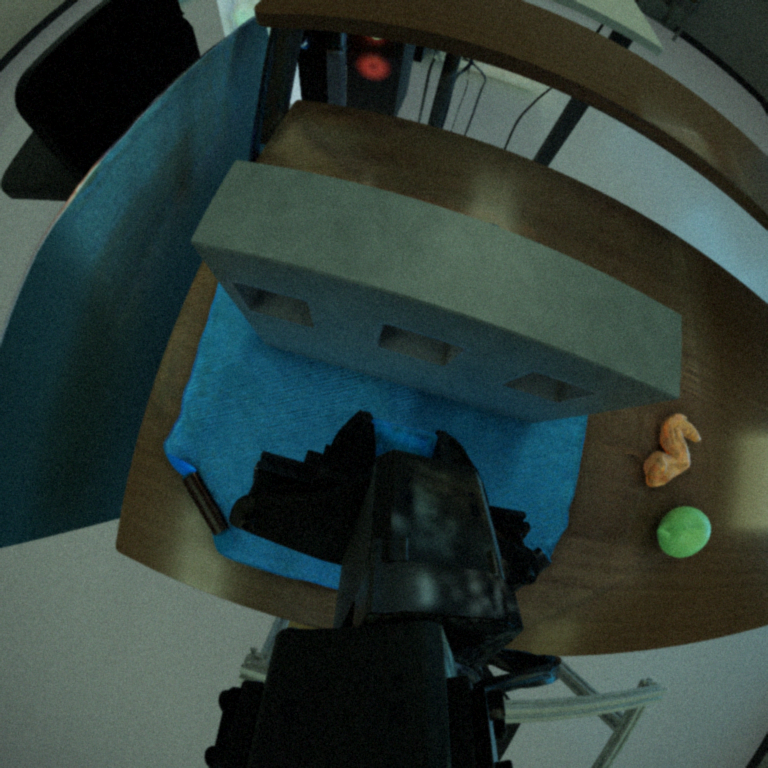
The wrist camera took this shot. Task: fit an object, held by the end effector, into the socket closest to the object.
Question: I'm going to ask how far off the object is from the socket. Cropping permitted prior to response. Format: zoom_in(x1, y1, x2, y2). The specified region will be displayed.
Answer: zoom_in(300, 270, 490, 460)
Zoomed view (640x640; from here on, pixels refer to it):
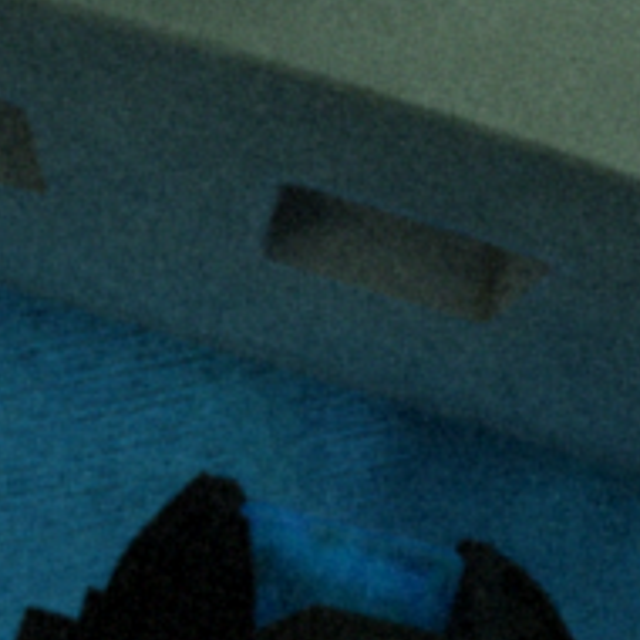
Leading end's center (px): (338, 520)
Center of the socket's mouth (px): (394, 260)
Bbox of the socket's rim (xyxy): [258, 180, 558, 325]
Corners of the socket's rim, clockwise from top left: (283, 180), (558, 265), (483, 325), (258, 257)
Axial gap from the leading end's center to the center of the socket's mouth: 33 mm
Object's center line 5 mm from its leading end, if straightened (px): (328, 558)
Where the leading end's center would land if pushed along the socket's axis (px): (402, 280)

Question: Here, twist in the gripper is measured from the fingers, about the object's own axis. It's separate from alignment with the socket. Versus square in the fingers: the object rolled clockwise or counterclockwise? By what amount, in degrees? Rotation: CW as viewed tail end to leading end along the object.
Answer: 1 deg clockwise

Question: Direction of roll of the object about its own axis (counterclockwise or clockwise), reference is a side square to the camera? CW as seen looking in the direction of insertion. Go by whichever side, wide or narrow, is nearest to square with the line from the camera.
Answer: Clockwise

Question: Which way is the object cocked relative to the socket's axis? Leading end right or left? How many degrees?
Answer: 0 deg

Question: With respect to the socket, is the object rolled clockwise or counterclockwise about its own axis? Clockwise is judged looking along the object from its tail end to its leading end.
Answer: Clockwise

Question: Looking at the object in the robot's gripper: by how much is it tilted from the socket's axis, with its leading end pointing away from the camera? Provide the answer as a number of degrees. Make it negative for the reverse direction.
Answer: -6

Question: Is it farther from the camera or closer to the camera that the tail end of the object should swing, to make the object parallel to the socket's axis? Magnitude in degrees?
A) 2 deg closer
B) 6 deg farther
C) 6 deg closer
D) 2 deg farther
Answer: C

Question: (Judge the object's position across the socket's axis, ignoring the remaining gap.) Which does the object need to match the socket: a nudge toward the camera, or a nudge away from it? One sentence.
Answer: It needs a nudge toward the camera.
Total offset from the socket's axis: 8 mm
